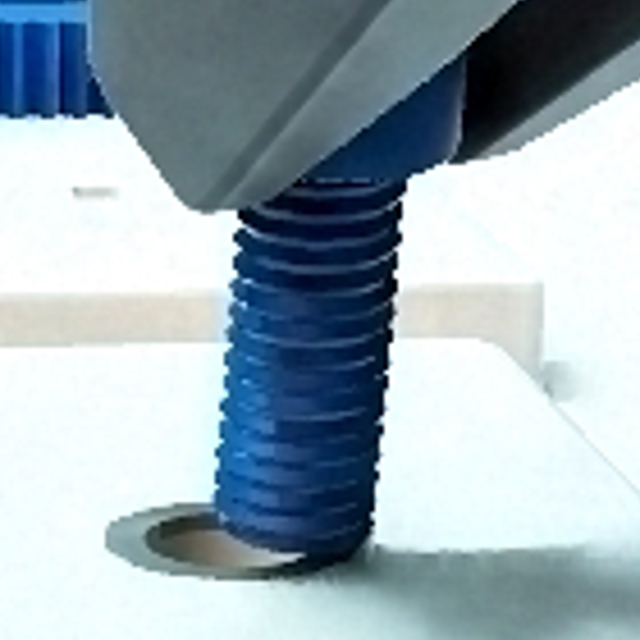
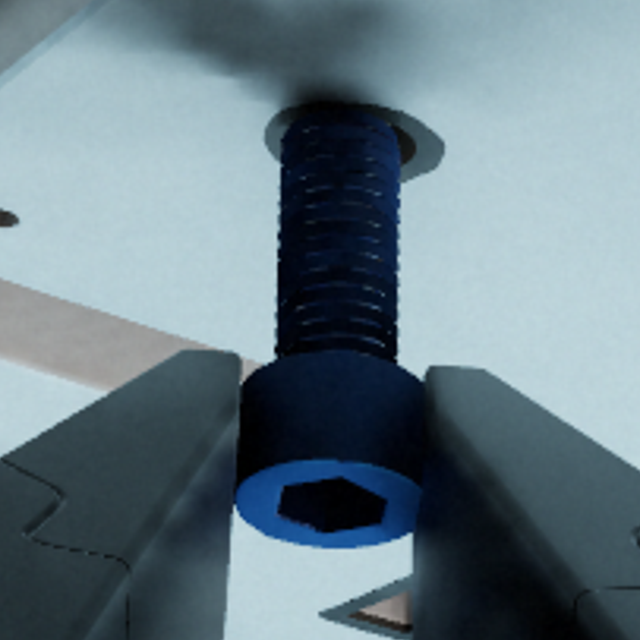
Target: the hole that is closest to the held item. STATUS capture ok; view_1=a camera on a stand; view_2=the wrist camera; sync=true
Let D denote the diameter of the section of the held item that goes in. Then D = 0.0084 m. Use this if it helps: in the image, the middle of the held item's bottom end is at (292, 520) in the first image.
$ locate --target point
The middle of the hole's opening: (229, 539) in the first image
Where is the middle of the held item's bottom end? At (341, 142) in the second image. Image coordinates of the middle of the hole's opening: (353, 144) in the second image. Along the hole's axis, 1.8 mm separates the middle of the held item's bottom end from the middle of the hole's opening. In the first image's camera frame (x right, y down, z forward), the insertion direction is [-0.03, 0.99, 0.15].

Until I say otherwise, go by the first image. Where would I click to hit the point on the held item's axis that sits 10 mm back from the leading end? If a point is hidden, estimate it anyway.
(306, 335)
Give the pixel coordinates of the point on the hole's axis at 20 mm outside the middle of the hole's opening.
(240, 155)
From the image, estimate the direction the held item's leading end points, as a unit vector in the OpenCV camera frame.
[-0.07, 0.96, 0.27]
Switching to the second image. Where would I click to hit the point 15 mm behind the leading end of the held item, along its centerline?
(335, 331)
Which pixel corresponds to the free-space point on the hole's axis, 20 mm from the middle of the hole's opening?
(329, 408)
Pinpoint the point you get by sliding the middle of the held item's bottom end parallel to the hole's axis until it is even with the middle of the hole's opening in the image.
(343, 118)
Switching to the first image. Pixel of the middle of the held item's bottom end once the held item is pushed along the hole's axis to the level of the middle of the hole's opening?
(291, 556)
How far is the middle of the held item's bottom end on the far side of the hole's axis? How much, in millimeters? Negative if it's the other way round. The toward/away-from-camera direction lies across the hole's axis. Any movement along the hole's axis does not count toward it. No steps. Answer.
-2.3
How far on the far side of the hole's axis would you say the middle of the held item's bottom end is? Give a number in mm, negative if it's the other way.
-2.3
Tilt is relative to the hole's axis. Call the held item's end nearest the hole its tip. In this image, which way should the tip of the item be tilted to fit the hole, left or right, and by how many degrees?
Right, 2 degrees
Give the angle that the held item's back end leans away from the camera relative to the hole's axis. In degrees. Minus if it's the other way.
-7
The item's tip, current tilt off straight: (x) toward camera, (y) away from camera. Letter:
y
